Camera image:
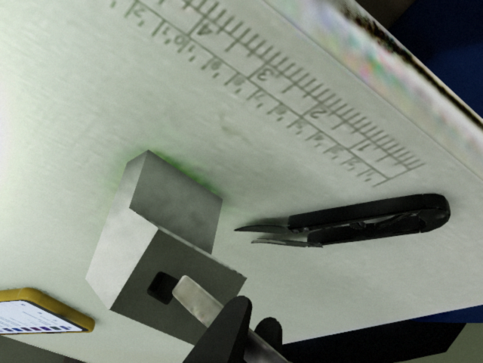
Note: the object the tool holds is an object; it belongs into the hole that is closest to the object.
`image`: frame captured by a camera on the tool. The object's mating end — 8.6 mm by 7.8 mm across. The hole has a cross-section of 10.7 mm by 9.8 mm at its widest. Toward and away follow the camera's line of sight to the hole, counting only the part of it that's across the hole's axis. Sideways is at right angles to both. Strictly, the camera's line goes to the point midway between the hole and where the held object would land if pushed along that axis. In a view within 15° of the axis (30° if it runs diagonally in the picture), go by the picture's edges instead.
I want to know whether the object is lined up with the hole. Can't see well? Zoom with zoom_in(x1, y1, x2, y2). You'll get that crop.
zoom_in(110, 190, 240, 320)
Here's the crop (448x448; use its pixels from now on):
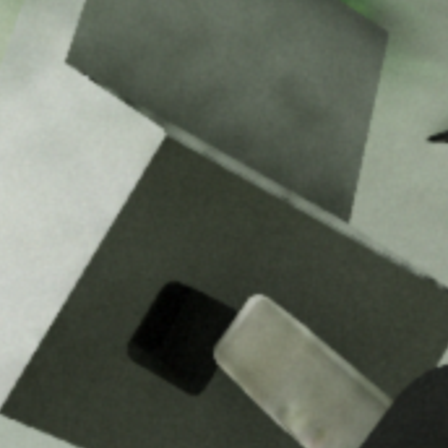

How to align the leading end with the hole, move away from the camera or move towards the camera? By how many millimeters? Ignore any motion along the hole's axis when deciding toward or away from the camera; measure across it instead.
away, 5.1 mm

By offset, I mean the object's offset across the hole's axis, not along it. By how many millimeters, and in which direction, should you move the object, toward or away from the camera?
5.1 mm away from the camera

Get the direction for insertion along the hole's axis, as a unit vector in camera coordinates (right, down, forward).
[-0.52, -0.17, 0.84]

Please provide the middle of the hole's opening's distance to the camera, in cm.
17.8 cm

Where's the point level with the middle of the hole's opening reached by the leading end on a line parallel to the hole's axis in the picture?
(180, 277)

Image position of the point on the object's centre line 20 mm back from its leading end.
(336, 411)

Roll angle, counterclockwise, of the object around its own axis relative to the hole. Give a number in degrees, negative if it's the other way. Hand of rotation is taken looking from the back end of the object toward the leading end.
-7

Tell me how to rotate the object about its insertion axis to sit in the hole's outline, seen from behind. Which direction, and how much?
Counterclockwise, 7 degrees

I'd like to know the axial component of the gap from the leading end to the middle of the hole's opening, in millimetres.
14.8 mm

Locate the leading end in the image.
(240, 328)

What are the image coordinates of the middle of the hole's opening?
(184, 337)

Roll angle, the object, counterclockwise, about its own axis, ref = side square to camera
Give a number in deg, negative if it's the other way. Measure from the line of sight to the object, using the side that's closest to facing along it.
5

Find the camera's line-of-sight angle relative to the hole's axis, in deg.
32°

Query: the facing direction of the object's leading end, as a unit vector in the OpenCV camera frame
[-0.51, -0.17, 0.85]

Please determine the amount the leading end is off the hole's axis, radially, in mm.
6.7 mm
